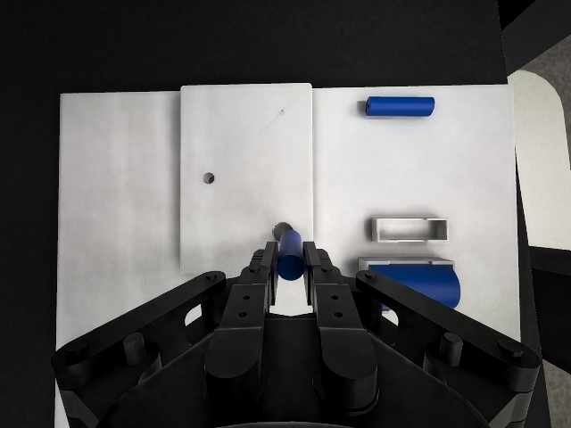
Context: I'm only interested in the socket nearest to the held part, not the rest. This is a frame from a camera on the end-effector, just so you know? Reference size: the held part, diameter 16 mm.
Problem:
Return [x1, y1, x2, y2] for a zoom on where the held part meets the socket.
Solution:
[250, 200, 350, 300]
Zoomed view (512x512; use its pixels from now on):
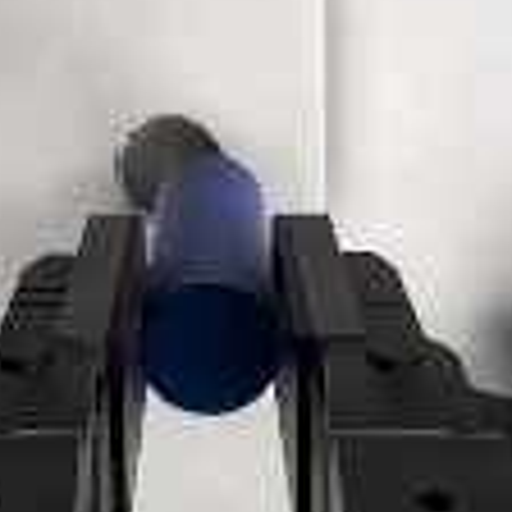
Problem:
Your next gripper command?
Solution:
Tilt the held part's back end 15° toward the top of the picture, pivoting on its leading end. Shift the held part 7 mm to the left and 5 mm toward the top of the picture. Then guide it straight in.
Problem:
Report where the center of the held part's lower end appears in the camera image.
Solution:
x=211, y=206
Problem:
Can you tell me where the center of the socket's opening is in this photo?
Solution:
x=168, y=171
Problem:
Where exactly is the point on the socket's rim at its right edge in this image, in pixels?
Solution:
x=224, y=171
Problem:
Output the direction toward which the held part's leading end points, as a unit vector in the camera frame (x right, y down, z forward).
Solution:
[0.03, -0.23, 0.97]
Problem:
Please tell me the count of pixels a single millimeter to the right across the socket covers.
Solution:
6.6
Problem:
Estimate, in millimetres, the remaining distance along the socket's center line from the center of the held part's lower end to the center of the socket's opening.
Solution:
Hard to tell from nearly end-on: about 0 to 13 mm. A look from the side would help.
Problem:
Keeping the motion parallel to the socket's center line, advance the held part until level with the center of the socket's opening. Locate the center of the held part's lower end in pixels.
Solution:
x=211, y=203
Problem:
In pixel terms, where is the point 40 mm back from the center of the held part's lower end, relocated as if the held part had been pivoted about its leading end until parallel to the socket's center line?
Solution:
x=208, y=232
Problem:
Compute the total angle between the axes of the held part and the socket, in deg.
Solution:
15°
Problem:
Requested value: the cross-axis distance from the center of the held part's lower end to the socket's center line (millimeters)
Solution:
8 mm
